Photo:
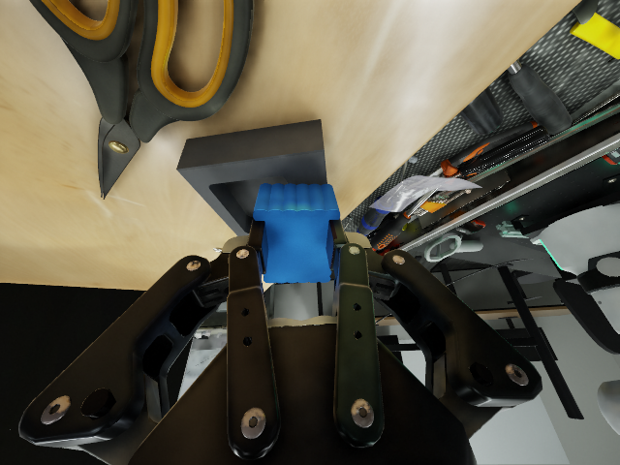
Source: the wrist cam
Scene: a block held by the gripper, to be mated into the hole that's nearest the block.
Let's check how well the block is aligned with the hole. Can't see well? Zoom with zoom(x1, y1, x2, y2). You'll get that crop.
zoom(170, 100, 430, 360)
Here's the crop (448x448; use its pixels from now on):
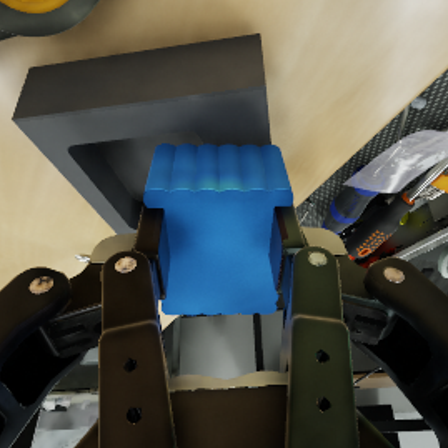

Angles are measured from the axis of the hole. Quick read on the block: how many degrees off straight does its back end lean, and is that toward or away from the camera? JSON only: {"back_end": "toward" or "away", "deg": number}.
{"back_end": "toward", "deg": 20}

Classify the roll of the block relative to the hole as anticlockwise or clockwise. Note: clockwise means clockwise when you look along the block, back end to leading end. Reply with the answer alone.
Clockwise

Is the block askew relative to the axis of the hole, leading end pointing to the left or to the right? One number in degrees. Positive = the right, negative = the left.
1

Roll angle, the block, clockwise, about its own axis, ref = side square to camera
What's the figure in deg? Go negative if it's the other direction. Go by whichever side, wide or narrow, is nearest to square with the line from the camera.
2

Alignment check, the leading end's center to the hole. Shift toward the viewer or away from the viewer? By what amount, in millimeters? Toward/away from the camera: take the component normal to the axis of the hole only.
6.1 mm away

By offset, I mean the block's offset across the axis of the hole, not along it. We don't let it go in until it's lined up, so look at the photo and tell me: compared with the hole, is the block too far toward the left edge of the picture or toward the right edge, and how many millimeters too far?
Toward the right edge, 24.9 mm

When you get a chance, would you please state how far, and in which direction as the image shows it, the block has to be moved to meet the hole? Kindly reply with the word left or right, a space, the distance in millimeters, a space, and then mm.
left 24.9 mm

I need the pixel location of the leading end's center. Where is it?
x=219, y=212

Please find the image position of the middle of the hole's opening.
x=160, y=190

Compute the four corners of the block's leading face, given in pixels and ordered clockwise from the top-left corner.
x=153, y=142, x=283, y=142, x=268, y=263, x=169, y=266

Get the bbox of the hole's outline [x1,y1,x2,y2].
[63, 129, 229, 232]

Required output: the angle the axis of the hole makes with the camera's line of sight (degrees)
56

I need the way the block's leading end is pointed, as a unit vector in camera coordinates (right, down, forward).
[-0.07, -0.66, 0.75]

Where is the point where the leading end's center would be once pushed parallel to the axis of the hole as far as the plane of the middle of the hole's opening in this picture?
x=218, y=185

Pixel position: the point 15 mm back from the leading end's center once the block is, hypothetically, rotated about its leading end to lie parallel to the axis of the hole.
x=219, y=245

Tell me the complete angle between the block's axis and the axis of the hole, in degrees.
20
